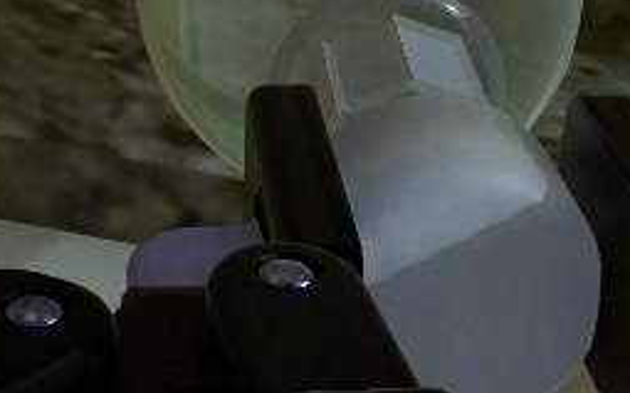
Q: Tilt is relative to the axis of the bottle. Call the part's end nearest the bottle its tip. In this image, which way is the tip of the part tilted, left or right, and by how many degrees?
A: Left, 2 degrees
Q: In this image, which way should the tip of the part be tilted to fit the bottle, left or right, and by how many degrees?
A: Right, 2 degrees
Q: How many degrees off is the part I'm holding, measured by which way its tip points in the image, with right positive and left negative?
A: -2°
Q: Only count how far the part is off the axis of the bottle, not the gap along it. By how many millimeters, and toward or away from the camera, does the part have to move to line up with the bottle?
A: 2 mm away from the camera.
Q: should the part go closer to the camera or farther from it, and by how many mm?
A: farther from the camera, 2 mm
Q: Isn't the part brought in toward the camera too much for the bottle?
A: Yes
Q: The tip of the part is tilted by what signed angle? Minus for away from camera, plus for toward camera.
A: -9°
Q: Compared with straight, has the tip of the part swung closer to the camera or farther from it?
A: farther
